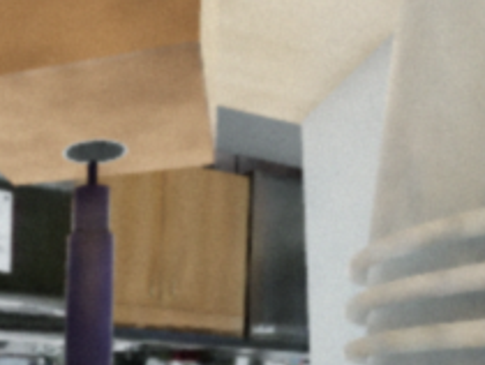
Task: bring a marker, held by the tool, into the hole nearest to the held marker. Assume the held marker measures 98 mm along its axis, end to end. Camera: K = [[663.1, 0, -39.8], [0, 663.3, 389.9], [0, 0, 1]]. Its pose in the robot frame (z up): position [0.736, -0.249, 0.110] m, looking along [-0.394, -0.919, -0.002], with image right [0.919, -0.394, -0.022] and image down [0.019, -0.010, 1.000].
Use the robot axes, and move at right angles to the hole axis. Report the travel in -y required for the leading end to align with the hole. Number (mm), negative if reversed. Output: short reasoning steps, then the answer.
Move right ≈ 0.5 mm, along [0.98, -0.21, 0.00]
Move away from the camera ≈ -3.3 mm, along [-0.21, -0.98, 0.00]
y: 0.5 × -0.21 + -3.3 × -0.98 = 3.1 mm
Final answer: -3.1

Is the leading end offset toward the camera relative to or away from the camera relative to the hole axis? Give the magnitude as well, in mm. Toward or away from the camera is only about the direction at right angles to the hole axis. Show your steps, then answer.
Leading end at (92, 160), hole at (94, 152)
Gap along the axis ≈ 0.7 mm
Pushed straight in, it lands at (92, 157)
Its miss has a component of 4.7 px away from the camera
Scale that way ≈ 1.43 px/mm
Offset = 4.7 / 1.43 = 3.3 mm
Final answer: Away, 3.3 mm

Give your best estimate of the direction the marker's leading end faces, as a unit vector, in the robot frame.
[0.00, -0.02, -1.00]

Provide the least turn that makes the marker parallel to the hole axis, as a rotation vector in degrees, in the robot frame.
[1, 0, 0]

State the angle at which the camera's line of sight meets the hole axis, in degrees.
70°

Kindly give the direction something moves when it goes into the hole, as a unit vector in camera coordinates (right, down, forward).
[0.02, -1.00, 0.00]

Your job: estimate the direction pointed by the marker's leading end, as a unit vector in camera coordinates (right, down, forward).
[0.03, -1.00, 0.02]

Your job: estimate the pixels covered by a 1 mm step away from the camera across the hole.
1.5
